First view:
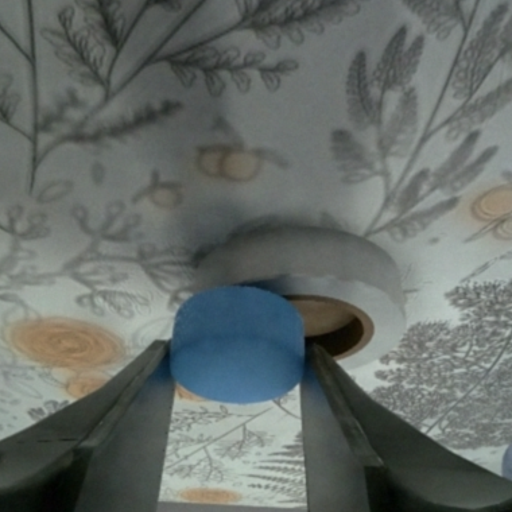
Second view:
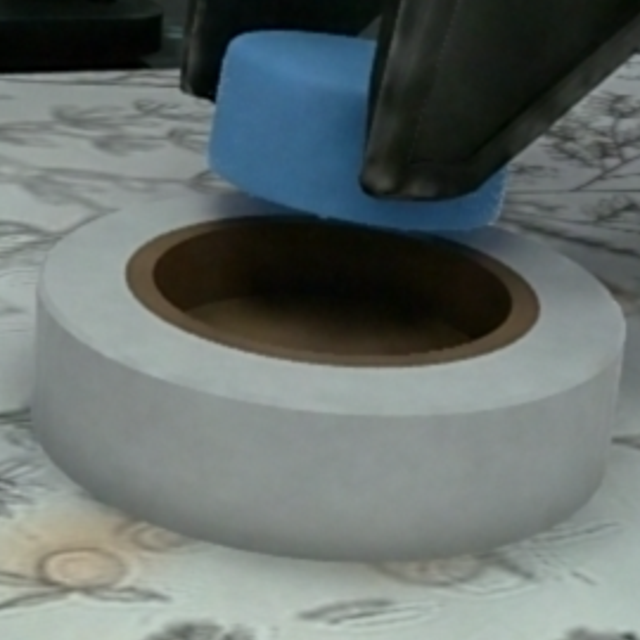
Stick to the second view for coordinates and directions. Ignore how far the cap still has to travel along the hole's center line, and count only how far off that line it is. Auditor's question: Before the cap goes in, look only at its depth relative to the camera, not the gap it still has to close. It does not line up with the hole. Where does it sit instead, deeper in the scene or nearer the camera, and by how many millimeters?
Deeper in the scene, 19 mm

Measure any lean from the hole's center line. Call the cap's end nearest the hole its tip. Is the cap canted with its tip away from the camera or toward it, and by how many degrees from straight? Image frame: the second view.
Tip toward the camera, 4°

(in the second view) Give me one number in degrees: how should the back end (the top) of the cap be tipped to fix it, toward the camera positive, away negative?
+4°

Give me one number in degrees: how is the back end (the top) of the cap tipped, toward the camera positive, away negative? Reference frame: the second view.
-4°

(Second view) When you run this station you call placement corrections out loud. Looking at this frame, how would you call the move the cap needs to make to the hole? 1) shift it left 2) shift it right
1

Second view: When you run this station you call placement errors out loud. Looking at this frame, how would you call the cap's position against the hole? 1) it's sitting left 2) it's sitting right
2

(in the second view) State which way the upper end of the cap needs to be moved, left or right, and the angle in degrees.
Left, 5 degrees

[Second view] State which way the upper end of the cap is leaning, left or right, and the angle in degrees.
Right, 5 degrees
